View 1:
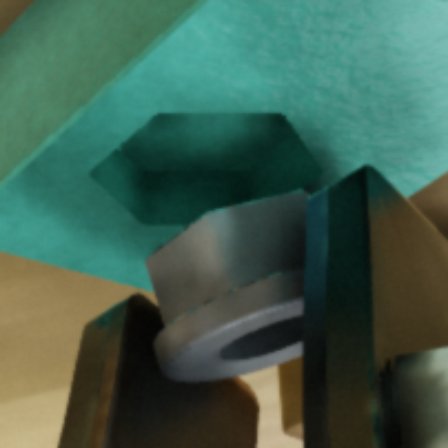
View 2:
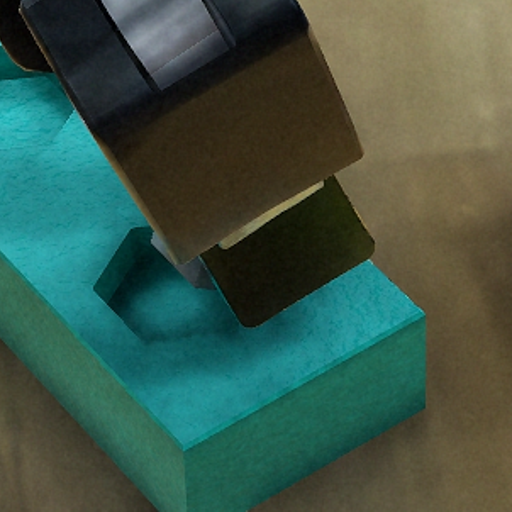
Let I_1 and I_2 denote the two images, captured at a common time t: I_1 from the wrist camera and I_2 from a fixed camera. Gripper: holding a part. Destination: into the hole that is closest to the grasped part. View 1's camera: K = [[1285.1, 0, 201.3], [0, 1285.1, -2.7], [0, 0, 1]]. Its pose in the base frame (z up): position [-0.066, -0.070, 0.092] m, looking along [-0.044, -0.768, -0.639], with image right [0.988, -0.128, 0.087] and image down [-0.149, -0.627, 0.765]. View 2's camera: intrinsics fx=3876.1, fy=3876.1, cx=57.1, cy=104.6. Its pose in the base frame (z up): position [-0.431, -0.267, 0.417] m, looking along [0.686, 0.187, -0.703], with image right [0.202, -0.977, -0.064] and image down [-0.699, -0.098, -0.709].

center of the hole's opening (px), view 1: [208, 173]
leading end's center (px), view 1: [238, 234]
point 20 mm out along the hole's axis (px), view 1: [226, 351]
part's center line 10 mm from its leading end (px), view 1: [269, 323]
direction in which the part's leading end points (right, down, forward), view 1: [-0.30, -0.83, 0.48]
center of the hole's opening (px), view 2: [182, 279]
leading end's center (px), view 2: [225, 251]
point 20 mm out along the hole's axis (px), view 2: [176, 179]
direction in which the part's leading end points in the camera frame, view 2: [-0.17, 0.80, 0.58]
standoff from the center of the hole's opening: 4 mm
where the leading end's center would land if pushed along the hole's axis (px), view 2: [226, 272]
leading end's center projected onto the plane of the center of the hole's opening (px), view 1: [234, 198]
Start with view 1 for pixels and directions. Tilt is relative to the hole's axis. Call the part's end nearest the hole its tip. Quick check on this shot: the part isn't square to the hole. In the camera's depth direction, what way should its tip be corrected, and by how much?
Away from the camera, 11°
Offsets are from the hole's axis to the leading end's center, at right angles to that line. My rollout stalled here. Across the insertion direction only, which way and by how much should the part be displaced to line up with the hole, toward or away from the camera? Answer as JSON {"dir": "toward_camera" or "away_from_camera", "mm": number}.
{"dir": "toward_camera", "mm": 6}
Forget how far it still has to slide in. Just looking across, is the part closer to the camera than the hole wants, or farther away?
farther away
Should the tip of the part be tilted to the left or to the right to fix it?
The tip should be tilted to the right.
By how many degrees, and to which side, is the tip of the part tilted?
12° to the left
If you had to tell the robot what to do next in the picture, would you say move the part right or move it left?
I'd say move it left.
